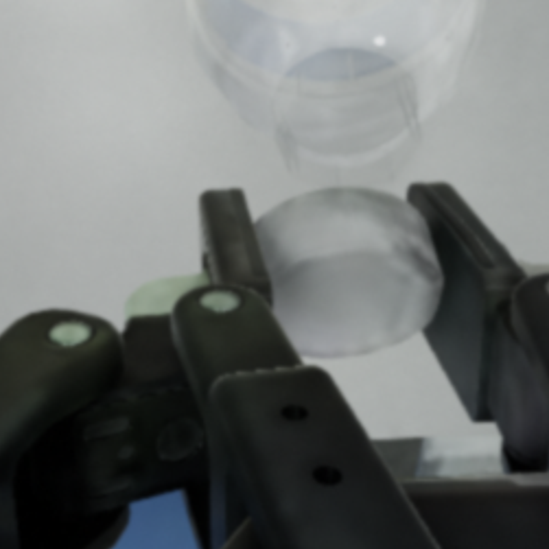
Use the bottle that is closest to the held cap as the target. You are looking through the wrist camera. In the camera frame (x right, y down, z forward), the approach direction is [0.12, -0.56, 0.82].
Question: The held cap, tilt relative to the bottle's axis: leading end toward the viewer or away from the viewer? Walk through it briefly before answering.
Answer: If it were straight, the held cap would be seen about 42° from end-on
It's seen about 54° from end-on
Its rear end leans 54 - 42 = 12° away from the viewer, so its leading end points toward the viewer
Final answer: toward

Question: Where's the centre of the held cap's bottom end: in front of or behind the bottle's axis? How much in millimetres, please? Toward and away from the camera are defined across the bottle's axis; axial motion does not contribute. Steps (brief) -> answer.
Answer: Leading end at (332, 244), bottle at (347, 138)
Gap along the axis ≈ 16.9 mm
Pushed straight on, it lands at (327, 178)
Its miss has a component of 38.4 px away from the viewer
Scale that way ≈ 4.74 px/mm
Offset = 38.4 / 4.74 = 8.1 mm
Final answer: 8.1 mm behind
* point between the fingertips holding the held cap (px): (322, 239)
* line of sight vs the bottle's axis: 36 deg
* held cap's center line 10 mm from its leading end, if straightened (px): (335, 289)
